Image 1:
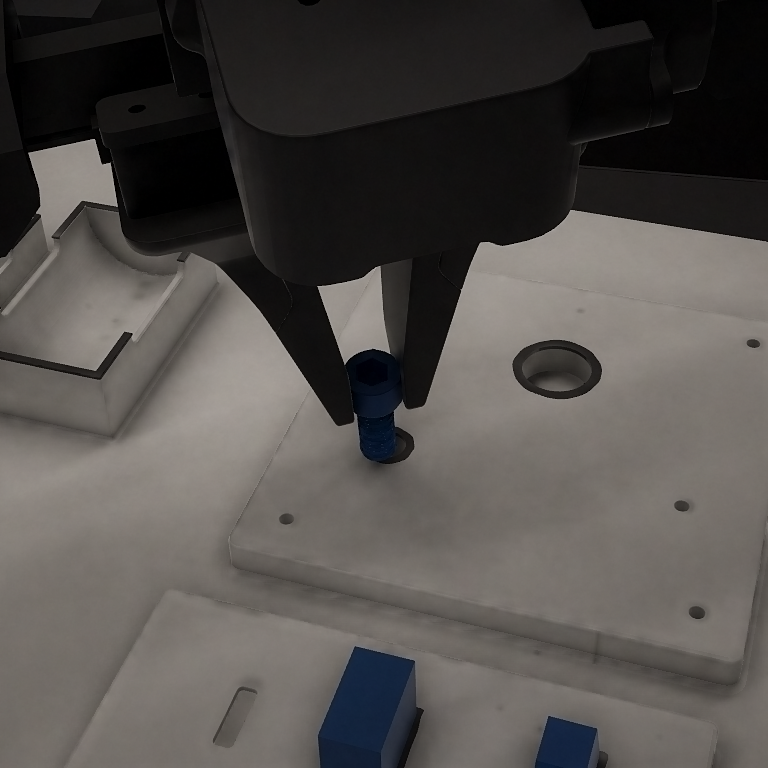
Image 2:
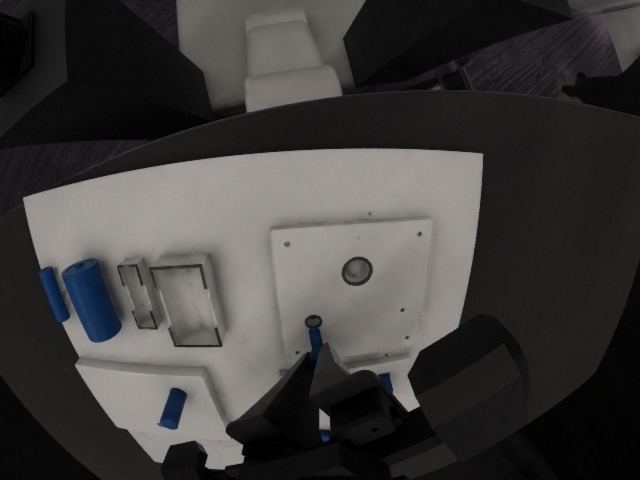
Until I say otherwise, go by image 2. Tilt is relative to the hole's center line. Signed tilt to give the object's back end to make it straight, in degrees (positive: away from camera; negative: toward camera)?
-12°

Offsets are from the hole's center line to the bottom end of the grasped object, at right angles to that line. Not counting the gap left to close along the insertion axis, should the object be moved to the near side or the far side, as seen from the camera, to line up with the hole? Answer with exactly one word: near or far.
near
